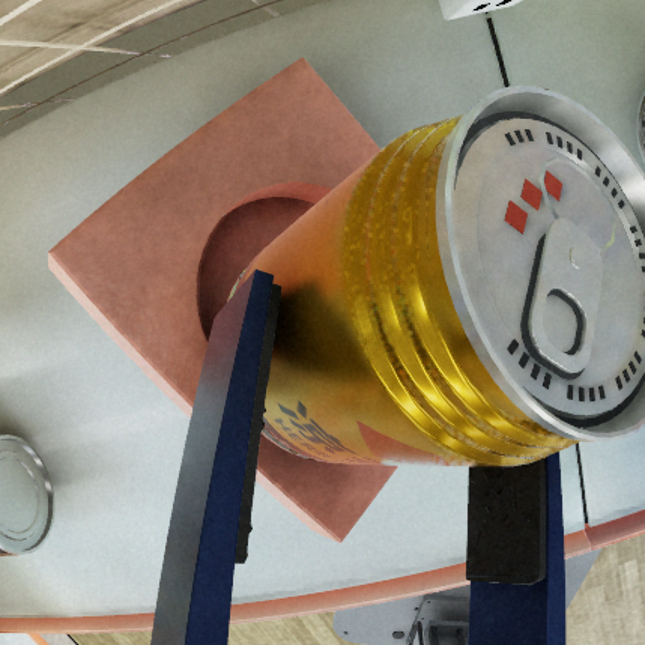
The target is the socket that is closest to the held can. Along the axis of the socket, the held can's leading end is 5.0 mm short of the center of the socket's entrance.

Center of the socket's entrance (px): (311, 295)
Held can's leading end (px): (332, 345)
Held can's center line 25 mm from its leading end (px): (377, 329)
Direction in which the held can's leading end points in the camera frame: [-0.53, 0.21, 0.82]
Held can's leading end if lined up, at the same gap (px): (319, 292)
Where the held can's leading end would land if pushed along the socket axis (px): (324, 347)

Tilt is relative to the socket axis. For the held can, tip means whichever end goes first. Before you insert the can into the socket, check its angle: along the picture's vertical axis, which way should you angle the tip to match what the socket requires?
Up

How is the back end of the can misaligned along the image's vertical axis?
Tilted up

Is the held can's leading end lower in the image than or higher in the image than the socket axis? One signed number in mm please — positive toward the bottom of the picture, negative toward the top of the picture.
15.4

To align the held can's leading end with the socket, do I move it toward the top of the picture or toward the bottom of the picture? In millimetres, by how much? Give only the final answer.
15.4 mm up
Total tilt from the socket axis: 4 degrees
